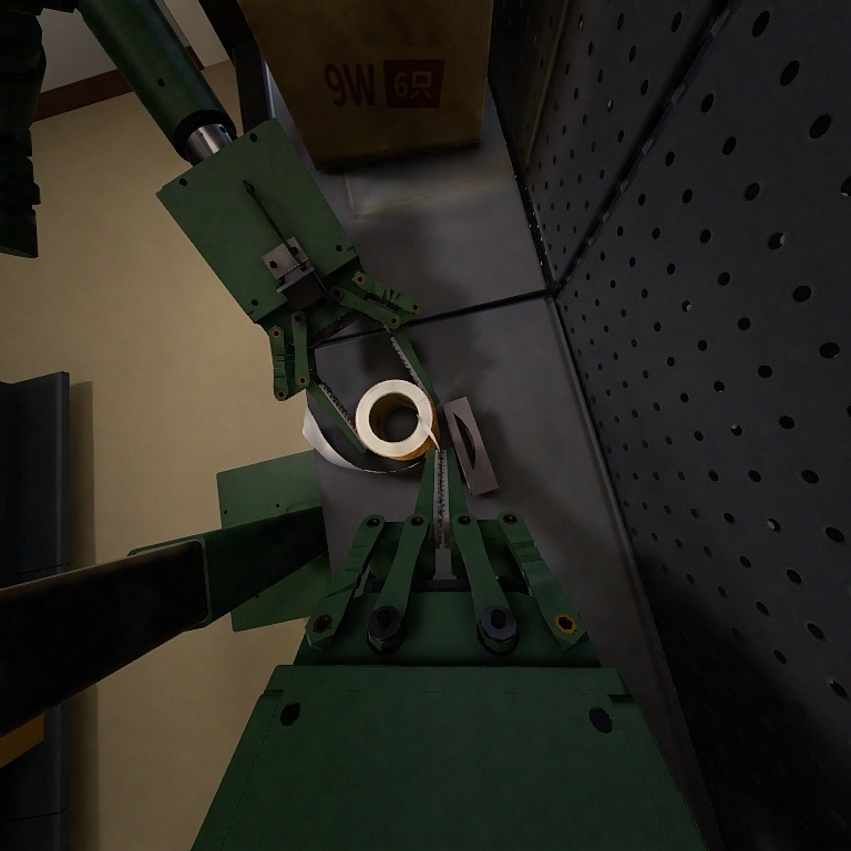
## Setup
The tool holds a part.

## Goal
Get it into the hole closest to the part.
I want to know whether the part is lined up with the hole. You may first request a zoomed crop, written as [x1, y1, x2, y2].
[360, 380, 530, 550]
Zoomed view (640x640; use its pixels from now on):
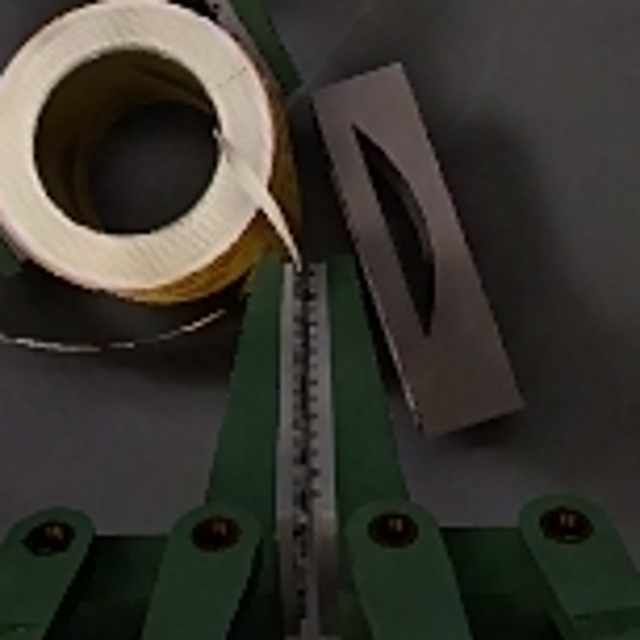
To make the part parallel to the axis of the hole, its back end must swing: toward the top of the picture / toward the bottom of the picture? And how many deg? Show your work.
Bottom at (289, 288)
50 mm back along its center line: (277, 259)
If it were straight, that would be at (271, 272)
The difference has a component of 12.7 px toward the top of the picture
At about 5.87 px/mm, that's 12.7 / 5.87 = 2.2 mm
Its back end leans asin(2.2 / 50) = 3° that way, so its bottom points toward the bottom of the picture
Answer: 3° down
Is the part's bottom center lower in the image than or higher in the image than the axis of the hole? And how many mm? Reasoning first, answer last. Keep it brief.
Bottom at (289, 288), hole at (406, 223)
Gap along the axis ≈ 19.4 mm
Pushed straight in, it lands at (293, 293)
Its miss has a component of 68.7 px toward the bottom of the picture
Scale that way ≈ 4.34 px/mm
Offset = 68.7 / 4.34 = 15.8 mm
Answer: 15.8 mm lower
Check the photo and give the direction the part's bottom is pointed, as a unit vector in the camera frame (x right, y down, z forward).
[0.08, 0.20, 0.98]
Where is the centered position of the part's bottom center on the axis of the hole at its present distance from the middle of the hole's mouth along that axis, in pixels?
(410, 213)
